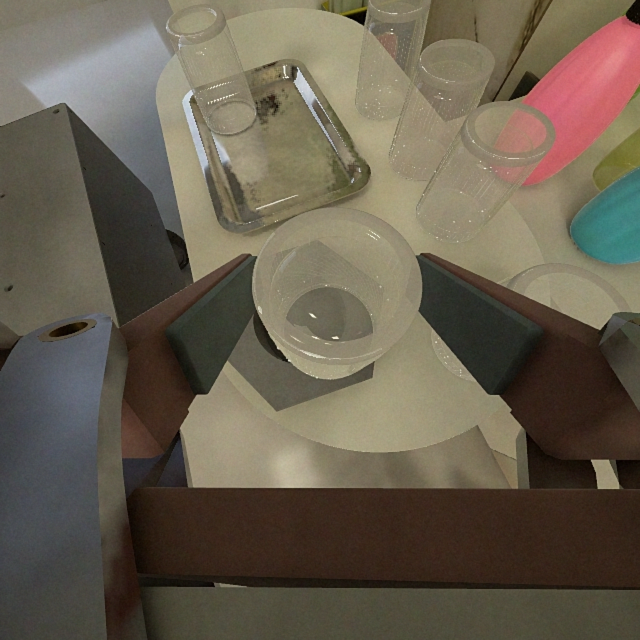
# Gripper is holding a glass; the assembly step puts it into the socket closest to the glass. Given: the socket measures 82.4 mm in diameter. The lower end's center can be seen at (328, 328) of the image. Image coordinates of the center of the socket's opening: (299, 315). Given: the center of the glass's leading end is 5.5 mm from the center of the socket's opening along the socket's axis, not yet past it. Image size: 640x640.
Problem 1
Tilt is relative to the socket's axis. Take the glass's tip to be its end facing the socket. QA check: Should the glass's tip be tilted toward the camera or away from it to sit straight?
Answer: The tip should be tilted 2° toward the camera.

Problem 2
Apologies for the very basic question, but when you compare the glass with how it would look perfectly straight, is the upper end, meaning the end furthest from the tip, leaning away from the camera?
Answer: No

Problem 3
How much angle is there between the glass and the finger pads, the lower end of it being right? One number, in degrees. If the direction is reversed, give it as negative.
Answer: 0

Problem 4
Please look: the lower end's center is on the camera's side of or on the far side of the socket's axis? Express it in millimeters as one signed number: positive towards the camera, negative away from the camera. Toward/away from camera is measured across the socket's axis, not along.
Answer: +20.6

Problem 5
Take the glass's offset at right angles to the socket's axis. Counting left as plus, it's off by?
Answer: -19.8 mm

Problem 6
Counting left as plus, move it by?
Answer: 19.8 mm

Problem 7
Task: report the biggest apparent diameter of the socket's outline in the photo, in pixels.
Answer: 94 px

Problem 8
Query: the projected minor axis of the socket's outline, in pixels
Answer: 88 px

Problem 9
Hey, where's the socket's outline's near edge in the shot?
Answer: (313, 360)

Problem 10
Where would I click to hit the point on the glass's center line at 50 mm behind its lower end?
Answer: (331, 309)

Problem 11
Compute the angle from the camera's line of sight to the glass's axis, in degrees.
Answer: 13°

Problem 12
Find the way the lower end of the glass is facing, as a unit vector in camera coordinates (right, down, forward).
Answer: [0.00, 0.27, 0.96]

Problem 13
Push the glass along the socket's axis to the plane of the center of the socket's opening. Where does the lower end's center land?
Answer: (328, 330)

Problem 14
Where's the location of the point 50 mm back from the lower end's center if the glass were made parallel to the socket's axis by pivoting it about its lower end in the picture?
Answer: (326, 308)

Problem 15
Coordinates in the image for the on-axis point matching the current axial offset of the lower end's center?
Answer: (298, 313)
